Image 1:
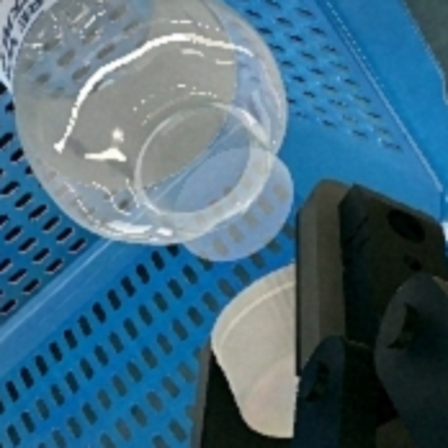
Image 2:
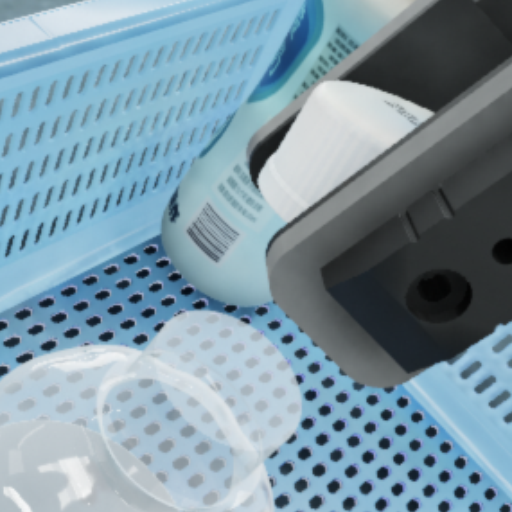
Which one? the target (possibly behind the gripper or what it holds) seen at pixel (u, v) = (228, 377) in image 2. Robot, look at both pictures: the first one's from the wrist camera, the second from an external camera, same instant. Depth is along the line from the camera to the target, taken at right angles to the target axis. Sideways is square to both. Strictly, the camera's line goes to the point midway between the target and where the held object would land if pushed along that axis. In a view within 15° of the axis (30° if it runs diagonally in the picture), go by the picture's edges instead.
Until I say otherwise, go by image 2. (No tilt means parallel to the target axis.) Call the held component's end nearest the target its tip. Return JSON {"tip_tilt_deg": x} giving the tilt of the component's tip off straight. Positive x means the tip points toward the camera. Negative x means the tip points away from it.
{"tip_tilt_deg": 16}
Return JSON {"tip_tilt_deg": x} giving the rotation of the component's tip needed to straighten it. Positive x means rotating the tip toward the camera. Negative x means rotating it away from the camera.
{"tip_tilt_deg": -16}
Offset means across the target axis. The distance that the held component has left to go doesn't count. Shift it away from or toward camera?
Toward
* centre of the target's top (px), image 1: (235, 205)
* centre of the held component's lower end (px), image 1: (299, 315)
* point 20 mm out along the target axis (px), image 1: (280, 256)
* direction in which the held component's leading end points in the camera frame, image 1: [-0.35, -0.73, 0.58]
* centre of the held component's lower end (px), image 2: (363, 229)
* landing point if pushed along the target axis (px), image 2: (239, 361)
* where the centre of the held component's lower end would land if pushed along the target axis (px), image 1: (222, 223)
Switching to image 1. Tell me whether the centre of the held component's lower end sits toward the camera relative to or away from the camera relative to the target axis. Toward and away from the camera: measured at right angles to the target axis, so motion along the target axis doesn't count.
away
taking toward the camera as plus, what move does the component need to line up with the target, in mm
+1 mm
